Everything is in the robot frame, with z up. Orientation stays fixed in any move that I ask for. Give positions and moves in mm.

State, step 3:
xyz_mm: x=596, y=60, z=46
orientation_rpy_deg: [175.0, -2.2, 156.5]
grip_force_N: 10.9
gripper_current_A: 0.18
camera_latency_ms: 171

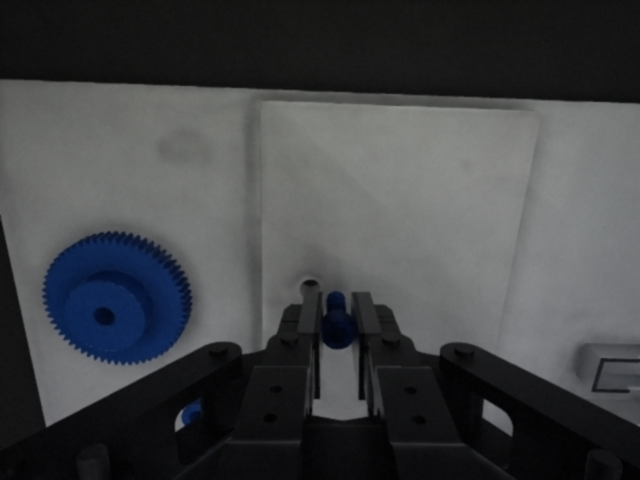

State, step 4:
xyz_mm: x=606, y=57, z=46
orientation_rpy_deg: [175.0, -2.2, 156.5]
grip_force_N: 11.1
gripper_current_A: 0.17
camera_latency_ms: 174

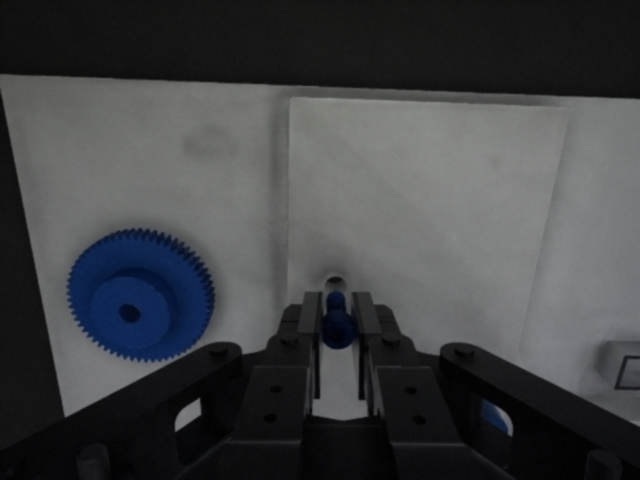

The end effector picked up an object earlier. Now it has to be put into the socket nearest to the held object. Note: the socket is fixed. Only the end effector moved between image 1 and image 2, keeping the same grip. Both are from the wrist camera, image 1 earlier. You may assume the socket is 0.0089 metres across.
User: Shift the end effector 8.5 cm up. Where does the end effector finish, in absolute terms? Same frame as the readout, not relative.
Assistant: x=606, y=57, z=131
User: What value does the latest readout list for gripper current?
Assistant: 0.17 A
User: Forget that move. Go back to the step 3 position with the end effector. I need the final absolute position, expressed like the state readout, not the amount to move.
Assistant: x=596, y=60, z=46
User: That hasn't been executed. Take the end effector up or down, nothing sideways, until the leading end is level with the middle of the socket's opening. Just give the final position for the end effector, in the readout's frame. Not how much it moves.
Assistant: x=606, y=57, z=42
